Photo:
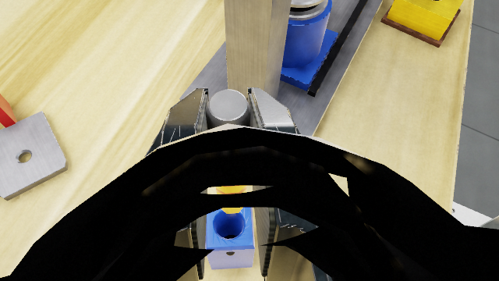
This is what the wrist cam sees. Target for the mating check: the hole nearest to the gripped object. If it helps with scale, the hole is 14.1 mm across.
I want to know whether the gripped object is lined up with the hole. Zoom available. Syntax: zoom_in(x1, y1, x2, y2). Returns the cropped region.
zoom_in(190, 170, 290, 270)
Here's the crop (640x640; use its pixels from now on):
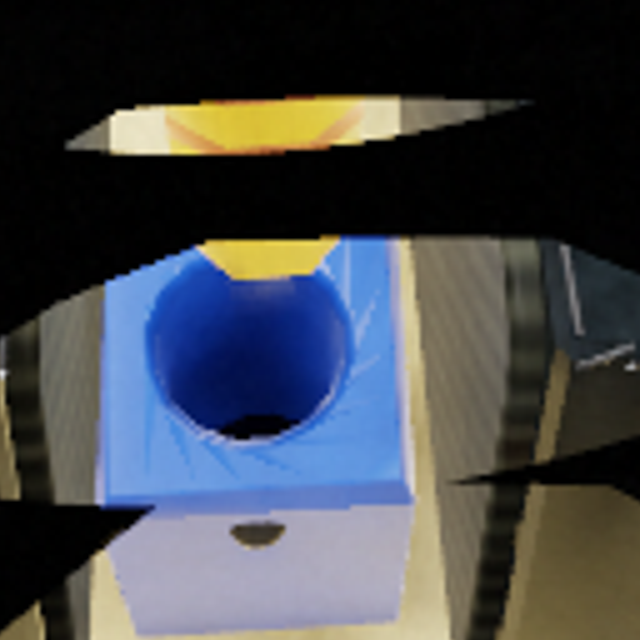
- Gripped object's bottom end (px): [266, 194]
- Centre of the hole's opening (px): [249, 343]
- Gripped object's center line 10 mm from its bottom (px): [264, 132]
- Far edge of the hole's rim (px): [243, 249]
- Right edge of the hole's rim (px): [347, 335]
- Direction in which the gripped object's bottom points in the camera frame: [-0.03, 0.52, 0.85]
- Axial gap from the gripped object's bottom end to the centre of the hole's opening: 31.1 mm
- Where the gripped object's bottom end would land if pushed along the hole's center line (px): [274, 342]
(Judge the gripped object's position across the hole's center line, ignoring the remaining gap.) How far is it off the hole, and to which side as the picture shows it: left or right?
1.9 mm to the right
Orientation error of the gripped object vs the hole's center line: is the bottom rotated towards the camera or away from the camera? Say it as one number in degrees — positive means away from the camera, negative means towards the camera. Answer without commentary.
-0.7
